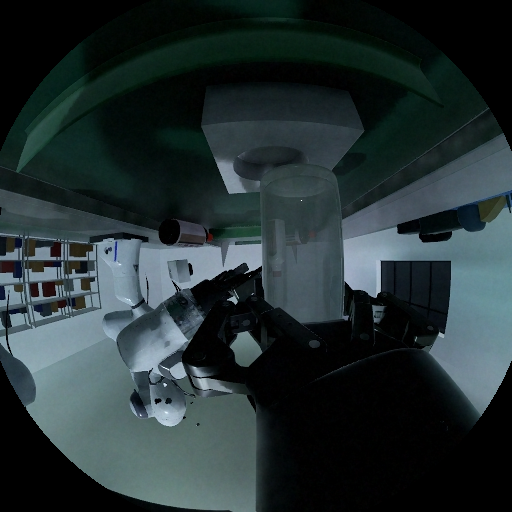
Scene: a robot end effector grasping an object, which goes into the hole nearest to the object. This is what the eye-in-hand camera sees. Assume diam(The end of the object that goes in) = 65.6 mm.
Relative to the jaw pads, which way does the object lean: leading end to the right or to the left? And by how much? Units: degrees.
0.6° left
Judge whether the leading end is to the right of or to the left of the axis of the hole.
Right
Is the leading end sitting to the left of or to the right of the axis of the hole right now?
Right
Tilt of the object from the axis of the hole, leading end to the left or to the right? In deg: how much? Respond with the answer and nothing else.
1.1° right
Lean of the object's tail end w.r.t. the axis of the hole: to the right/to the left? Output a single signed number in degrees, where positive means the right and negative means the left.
-1.1
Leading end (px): (297, 179)
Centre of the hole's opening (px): (270, 166)
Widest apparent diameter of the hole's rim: 76 px
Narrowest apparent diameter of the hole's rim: 35 px
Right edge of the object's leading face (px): (334, 179)
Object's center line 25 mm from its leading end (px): (300, 207)
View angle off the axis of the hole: 62.3°
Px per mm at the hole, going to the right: 1.1
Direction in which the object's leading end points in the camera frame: [-0.03, -1.00, 0.02]
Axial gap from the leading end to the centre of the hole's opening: 14.6 mm
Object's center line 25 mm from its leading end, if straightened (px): (300, 207)
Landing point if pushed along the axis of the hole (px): (295, 165)
